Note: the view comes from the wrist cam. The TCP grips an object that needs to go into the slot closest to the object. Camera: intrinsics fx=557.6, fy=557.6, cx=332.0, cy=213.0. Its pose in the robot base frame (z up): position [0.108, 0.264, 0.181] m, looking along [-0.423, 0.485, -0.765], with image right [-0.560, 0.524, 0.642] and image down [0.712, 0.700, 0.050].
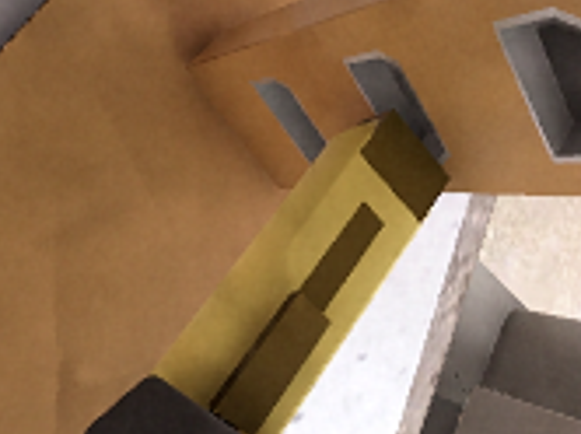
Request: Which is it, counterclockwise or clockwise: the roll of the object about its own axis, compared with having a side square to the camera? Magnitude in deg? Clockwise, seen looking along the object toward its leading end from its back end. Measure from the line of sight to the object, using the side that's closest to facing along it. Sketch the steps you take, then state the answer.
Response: Across its leading end, its midline runs from (376, 114) to (432, 182)
Square to the camera, that would run from (368, 122) to (443, 176)
So it's rolled about 24° clockwise
=> 24 deg clockwise

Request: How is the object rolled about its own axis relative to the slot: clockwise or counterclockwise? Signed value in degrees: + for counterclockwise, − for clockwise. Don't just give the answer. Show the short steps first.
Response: Across its leading end, its midline runs from (376, 114) to (432, 182)
Matched to the slot, that would run from (383, 113) to (426, 182)
So it's rolled about 11° counterclockwise
=> 11

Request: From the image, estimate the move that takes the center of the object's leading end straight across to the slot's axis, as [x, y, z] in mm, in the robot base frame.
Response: [0.0, -9.7, 3.4]

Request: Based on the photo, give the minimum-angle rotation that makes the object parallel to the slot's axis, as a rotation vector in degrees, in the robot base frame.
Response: [0, 1, -1]

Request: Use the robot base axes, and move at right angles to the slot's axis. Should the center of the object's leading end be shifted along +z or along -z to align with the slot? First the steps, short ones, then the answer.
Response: Move right ≈ -6.3 mm, along [0.00, 0.84, 0.54]
Move to the far side ≈ -8.1 mm, along [0.00, 0.54, -0.84]
z: -6.3 × 0.54 + -8.1 × -0.84 = 3.4 mm
=> +z

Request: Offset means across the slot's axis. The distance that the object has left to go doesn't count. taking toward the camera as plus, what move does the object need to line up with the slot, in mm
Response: +8.1 mm

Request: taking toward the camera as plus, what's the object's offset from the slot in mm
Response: -8.1 mm

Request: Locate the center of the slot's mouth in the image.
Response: (399, 112)

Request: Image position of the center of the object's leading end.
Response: (405, 149)

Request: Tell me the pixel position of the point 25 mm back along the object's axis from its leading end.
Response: (349, 226)

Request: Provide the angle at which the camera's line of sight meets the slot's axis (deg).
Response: 53

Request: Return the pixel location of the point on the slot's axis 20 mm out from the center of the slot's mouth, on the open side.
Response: (350, 173)

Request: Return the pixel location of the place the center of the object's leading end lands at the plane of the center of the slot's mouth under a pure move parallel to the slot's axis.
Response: (408, 146)

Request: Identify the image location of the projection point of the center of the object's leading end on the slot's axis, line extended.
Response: (396, 116)

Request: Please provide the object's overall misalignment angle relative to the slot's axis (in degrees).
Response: 1
